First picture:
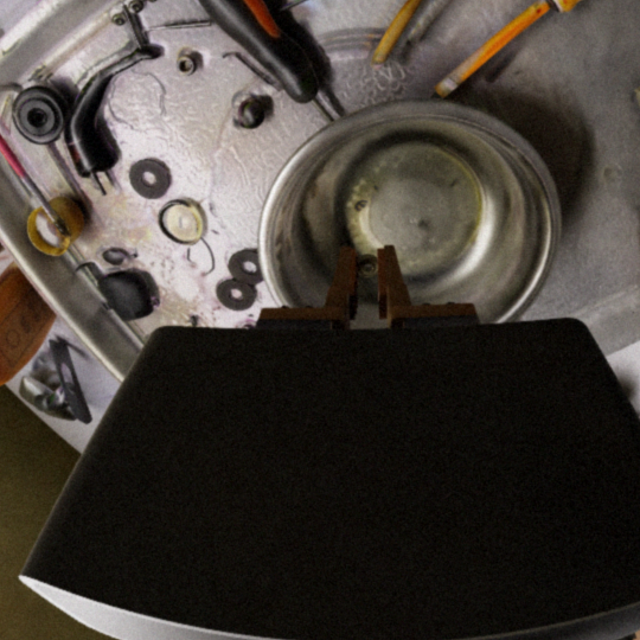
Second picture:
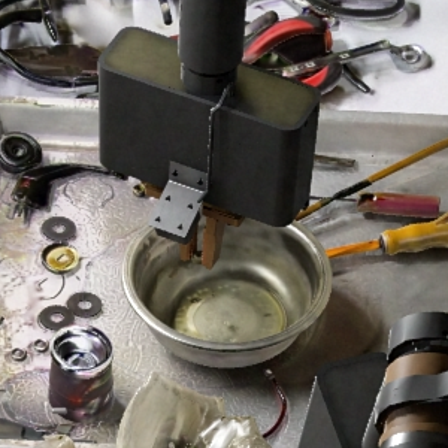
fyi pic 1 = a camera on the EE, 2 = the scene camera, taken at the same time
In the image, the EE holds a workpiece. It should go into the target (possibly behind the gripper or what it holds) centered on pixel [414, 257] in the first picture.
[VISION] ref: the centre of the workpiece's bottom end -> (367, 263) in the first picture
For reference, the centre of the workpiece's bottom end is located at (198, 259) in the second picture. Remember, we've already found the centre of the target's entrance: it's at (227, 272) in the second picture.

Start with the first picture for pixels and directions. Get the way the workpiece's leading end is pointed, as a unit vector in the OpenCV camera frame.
[0.06, -0.42, 0.90]
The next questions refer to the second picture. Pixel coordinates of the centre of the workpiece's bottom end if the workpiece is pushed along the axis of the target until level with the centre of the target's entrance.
(198, 262)
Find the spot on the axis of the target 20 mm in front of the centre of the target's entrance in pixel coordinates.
(228, 251)
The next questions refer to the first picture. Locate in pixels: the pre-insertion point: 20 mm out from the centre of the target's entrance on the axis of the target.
(419, 283)
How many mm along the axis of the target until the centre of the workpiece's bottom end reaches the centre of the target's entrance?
3.0 mm
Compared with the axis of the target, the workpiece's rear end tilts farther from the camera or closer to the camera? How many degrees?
Closer, 1°
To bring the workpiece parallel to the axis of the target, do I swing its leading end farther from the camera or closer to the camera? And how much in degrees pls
Closer, 1°
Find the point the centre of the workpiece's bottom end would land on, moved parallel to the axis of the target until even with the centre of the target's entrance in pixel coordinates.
(367, 259)
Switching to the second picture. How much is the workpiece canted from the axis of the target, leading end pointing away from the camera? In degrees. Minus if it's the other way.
-2
